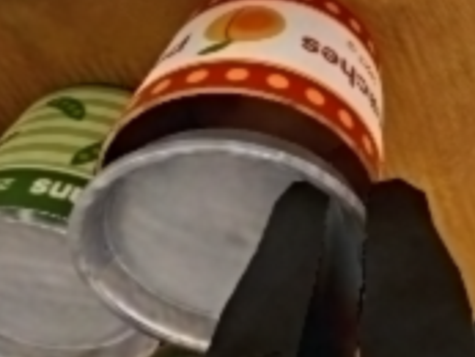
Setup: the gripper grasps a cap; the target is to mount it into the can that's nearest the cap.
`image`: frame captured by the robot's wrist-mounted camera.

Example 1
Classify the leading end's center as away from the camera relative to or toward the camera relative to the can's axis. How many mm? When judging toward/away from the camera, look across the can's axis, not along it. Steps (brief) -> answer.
Leading end at [238, 232], can at [240, 204]
Gap along the axis ≈ 4.8 mm
Pushed straight in, it lands at [243, 216]
Its miss has a component of 11.1 px away from the camera
Scale that way ≈ 3.03 px/mm
Offset = 11.1 / 3.03 = 3.7 mm
Final answer: Away, 3.7 mm
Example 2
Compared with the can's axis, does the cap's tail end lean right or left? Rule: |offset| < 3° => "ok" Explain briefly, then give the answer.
Leading end at [238, 232]
10 mm back along its center line: [227, 270]
If it were straight, that would be at [227, 270]
The difference has a component of 0.3 px right
At about 4.8 px/mm, that's 0.3 / 4.8 = 0.1 mm
Its tail end leans asin(0.1 / 10) = 1° that way, so its leading end points left
Final answer: ok
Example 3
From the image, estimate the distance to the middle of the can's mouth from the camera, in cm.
13.4 cm
